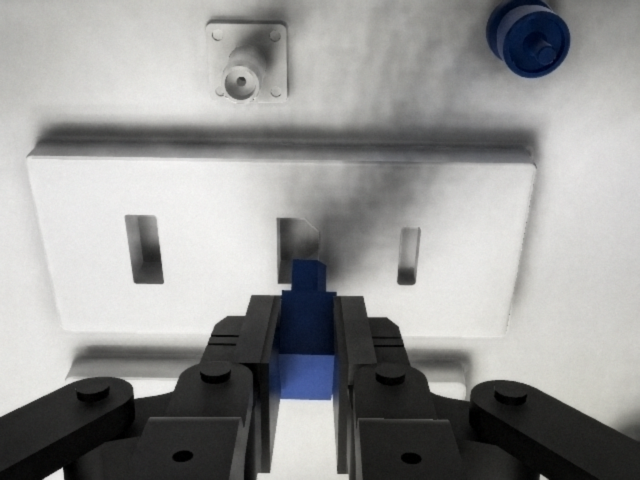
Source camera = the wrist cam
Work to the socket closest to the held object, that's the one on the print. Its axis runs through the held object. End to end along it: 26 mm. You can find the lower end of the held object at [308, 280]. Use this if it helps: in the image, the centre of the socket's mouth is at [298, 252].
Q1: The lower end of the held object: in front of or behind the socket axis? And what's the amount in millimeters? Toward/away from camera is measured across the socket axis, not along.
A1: 5.2 mm behind
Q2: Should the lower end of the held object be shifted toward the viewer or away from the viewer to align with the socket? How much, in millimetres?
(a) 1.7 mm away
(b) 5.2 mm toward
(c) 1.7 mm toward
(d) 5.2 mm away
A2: b
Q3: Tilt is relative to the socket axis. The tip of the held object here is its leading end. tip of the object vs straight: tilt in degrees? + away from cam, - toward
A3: -21°
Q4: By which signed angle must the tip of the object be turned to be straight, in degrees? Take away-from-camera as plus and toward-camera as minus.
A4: +21°
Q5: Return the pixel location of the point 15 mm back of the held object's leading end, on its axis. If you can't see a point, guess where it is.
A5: [307, 333]
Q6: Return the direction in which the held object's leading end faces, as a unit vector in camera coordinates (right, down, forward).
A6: [0.01, -0.78, 0.63]
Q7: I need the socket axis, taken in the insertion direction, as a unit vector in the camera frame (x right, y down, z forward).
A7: [0.01, -0.50, 0.87]
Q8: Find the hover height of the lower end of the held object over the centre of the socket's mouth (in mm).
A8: 4.4
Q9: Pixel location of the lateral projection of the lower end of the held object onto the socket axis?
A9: [297, 261]
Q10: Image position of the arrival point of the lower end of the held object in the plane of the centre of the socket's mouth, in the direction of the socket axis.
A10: [308, 270]
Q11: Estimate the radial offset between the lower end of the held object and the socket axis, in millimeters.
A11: 5.9
